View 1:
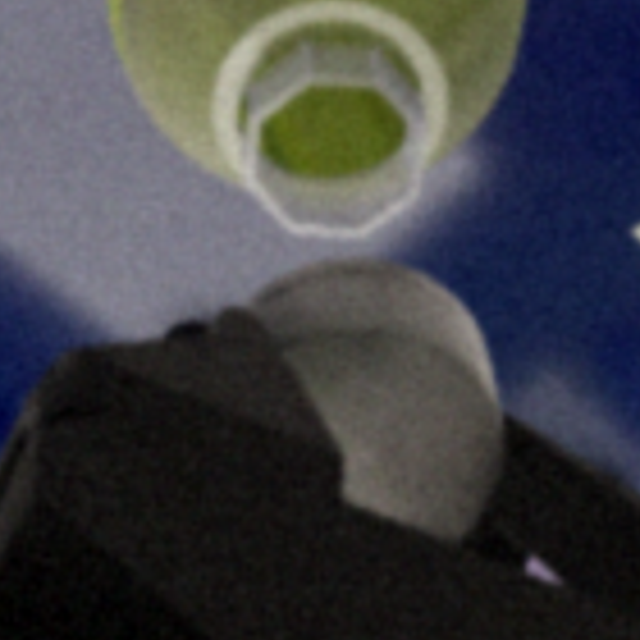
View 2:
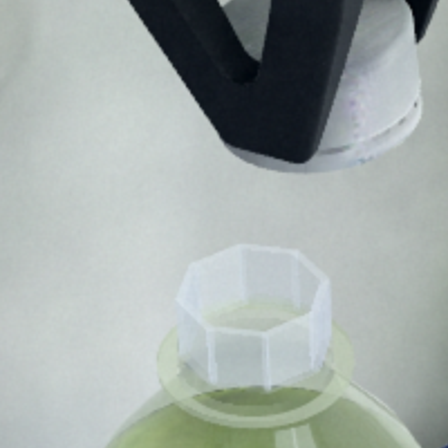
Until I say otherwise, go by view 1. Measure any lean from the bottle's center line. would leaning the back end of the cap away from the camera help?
yes

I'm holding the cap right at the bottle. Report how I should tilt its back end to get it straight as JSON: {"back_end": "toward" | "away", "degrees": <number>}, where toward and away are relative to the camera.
{"back_end": "away", "degrees": 4}

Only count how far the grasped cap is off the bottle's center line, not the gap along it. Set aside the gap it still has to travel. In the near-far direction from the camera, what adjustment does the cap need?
Move it nearer the camera.
